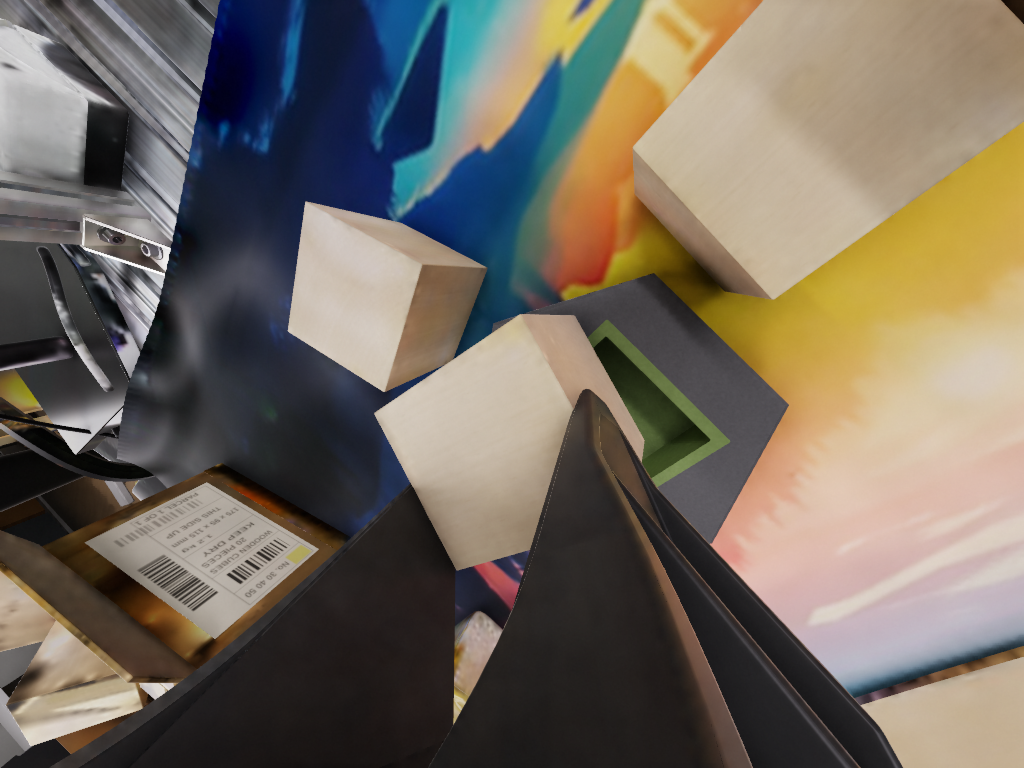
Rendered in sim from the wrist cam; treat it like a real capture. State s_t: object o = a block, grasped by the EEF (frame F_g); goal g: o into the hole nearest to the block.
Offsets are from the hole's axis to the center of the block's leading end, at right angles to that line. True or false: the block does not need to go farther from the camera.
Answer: False
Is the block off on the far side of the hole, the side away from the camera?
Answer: No
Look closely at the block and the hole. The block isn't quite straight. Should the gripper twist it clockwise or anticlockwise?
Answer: anticlockwise
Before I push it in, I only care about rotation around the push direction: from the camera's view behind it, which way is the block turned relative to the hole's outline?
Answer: Clockwise
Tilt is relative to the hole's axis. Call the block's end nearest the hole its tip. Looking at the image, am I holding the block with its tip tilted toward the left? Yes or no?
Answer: No
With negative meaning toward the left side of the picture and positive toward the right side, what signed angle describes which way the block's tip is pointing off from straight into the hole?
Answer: +6°
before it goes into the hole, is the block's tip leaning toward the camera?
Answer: no
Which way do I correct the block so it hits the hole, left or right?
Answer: right
